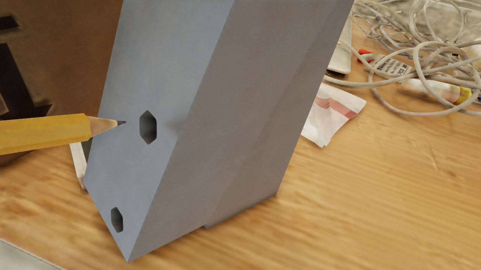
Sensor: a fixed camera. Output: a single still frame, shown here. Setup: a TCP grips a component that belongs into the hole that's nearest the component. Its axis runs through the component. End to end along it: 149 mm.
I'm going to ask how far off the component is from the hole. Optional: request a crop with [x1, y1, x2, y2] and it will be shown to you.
[0, 30, 190, 220]
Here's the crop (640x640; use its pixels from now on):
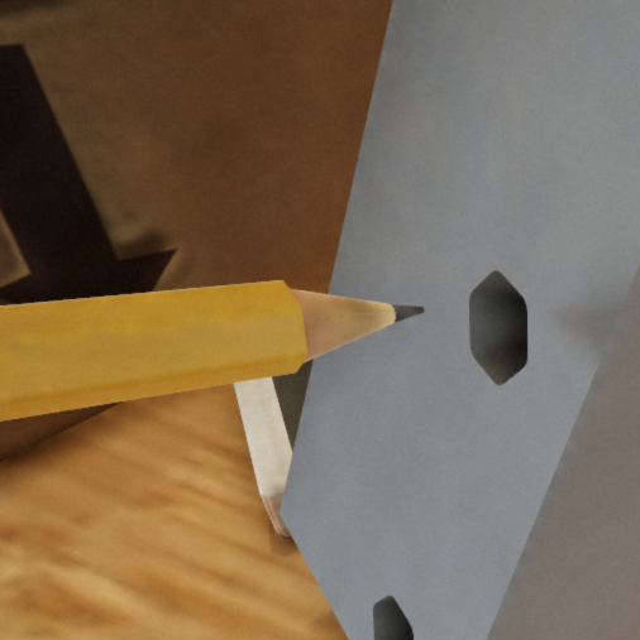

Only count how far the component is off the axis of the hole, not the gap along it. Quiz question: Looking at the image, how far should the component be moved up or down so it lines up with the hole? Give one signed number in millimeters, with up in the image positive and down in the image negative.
-2.4 mm

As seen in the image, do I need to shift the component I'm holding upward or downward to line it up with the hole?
downward

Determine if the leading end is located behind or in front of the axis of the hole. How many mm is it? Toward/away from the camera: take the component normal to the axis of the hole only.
1.7 mm in front

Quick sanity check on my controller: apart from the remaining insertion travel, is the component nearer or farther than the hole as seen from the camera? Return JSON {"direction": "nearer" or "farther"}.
{"direction": "nearer"}

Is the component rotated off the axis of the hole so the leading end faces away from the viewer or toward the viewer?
Toward

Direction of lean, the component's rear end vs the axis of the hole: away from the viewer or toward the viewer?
Away

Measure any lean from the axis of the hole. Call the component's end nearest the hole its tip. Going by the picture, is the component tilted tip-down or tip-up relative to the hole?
tip-up

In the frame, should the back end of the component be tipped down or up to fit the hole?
up

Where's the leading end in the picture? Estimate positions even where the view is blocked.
(423, 309)

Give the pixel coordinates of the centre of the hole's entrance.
(497, 328)

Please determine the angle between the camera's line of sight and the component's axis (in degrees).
65

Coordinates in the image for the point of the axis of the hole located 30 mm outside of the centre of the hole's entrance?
(151, 359)

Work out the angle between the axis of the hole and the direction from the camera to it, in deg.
59

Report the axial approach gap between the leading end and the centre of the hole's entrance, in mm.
8.6

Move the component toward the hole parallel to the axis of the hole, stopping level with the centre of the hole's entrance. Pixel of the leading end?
(503, 304)

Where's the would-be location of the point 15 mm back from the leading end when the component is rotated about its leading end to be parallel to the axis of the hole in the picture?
(247, 321)

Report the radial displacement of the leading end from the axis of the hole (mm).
2.9

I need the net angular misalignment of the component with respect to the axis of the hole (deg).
4
